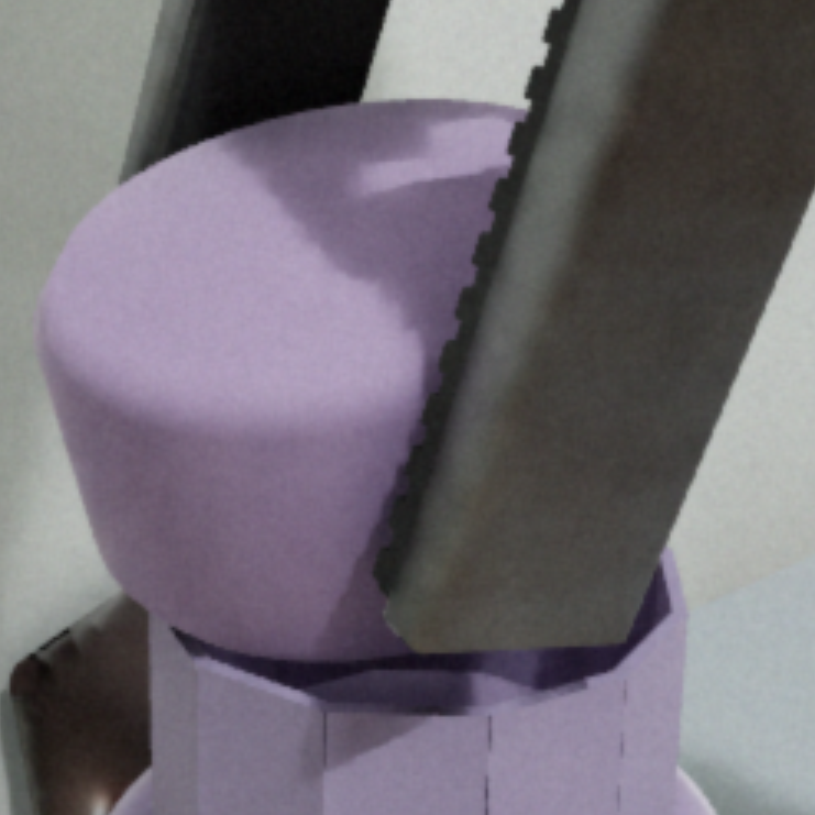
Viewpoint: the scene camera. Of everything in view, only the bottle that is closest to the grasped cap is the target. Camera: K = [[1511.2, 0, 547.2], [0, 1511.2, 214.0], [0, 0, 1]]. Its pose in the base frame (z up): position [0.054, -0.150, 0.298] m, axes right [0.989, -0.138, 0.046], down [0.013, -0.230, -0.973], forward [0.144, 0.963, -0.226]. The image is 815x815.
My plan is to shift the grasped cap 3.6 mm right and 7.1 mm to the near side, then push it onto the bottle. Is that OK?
Not yet. Tilt the grasped cap's back end 10° right and 14° to the far side, pivoting on its bottom. Then make that move, and slide it straight on.
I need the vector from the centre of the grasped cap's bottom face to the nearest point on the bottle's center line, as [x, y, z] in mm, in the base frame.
[3.2, -7.3, 0.0]
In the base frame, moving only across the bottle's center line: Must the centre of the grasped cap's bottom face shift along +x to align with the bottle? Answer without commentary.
yes
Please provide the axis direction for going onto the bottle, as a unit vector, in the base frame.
[0.00, 0.00, -1.00]
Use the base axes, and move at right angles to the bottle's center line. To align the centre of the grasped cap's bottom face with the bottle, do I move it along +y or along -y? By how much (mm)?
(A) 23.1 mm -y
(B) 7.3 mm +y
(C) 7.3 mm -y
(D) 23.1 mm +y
C
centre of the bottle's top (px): (424, 573)
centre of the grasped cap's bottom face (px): (389, 457)
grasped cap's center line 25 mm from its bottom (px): (346, 232)
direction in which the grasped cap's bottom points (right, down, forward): [0.10, 0.88, 0.46]
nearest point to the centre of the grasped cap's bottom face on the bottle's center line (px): (426, 487)
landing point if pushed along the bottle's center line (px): (387, 539)
